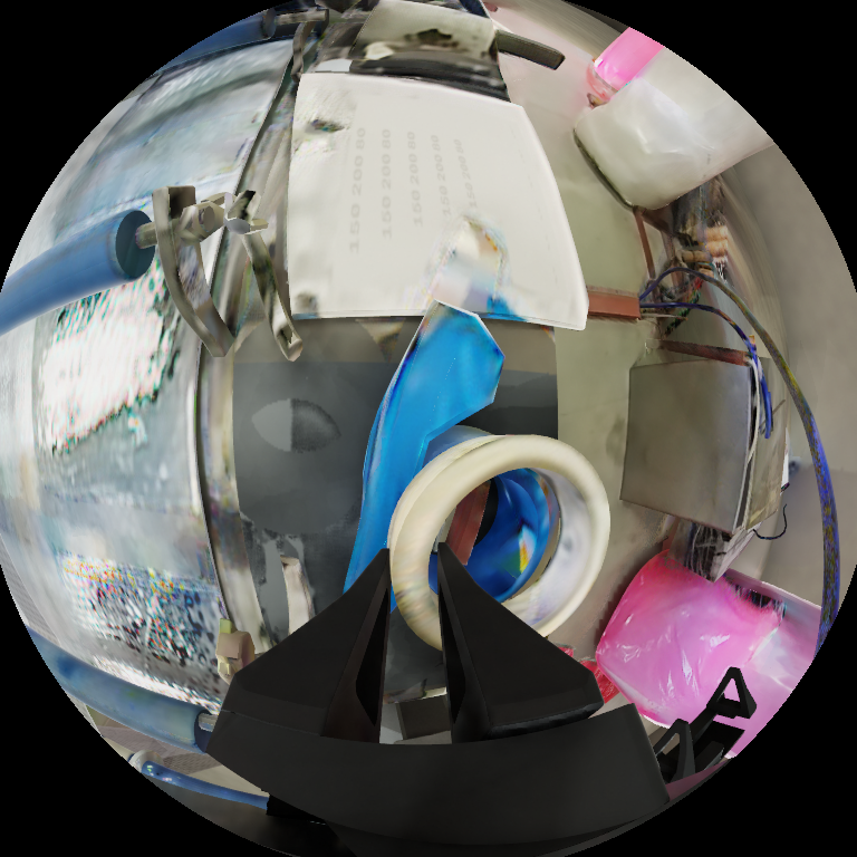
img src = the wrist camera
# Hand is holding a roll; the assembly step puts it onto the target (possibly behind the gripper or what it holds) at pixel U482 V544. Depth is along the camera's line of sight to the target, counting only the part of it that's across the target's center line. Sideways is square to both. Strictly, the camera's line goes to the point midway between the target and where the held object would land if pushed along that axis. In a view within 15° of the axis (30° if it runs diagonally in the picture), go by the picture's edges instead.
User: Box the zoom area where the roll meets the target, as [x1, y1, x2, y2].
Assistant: [260, 310, 640, 690]
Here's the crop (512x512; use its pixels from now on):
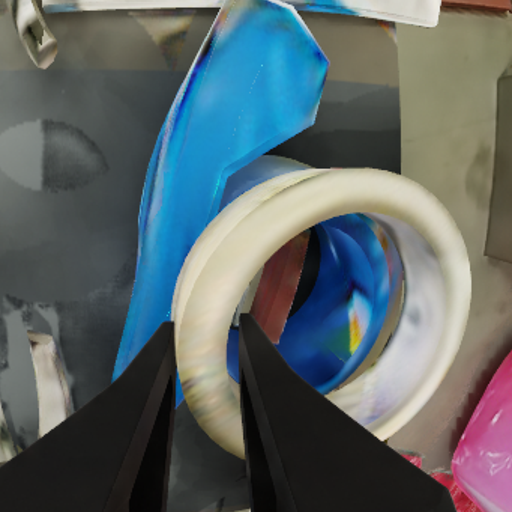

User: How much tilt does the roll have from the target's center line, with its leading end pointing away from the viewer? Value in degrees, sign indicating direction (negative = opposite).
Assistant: 1

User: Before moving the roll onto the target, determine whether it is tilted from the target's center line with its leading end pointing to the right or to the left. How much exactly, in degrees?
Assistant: 4° left

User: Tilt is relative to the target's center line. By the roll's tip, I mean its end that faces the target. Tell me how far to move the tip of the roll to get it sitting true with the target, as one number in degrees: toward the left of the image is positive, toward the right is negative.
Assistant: -4°

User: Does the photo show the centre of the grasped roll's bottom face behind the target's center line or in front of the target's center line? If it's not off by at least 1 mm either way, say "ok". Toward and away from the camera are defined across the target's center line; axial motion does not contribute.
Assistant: in front

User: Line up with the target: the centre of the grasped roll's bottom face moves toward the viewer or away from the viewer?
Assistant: away
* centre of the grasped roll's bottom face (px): (318, 310)
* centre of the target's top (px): (299, 316)
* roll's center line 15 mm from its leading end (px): (340, 325)
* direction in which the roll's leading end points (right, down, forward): [-0.26, 0.01, 0.96]
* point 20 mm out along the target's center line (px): (321, 339)
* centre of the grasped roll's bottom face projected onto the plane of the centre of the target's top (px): (300, 293)
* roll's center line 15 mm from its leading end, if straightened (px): (338, 328)
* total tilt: 4°
